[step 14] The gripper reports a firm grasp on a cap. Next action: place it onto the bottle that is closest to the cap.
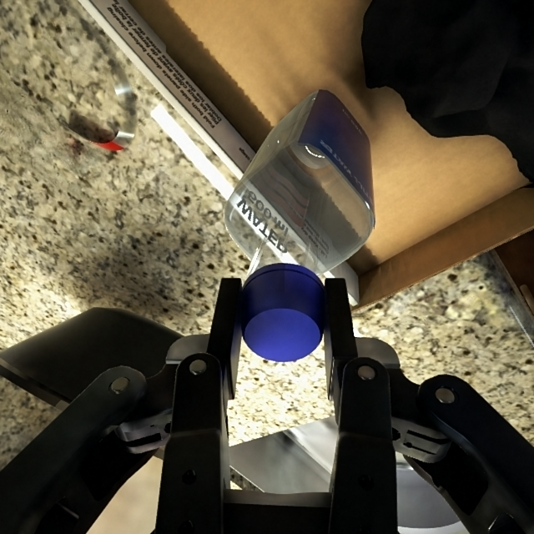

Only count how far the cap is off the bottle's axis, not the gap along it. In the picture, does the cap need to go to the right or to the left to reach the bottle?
It needs to go to the left.

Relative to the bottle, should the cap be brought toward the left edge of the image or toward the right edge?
It should be brought toward the left edge.

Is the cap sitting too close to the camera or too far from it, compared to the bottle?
Too far

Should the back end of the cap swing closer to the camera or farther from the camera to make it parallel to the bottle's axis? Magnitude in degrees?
2° farther

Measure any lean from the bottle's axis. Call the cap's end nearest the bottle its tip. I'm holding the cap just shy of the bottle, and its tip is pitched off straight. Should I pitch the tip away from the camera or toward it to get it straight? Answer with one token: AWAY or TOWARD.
TOWARD

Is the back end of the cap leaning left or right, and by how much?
Right, 7°

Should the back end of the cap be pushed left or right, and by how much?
Left, 7°
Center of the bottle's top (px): (278, 283)
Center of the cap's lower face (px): (283, 295)
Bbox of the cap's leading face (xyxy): [241, 261, 325, 326]
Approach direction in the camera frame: [0.19, -0.58, 0.79]
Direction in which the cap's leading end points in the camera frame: [0.06, -0.58, 0.81]
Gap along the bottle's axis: 4.3 mm
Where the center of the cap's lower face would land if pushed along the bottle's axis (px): (285, 288)
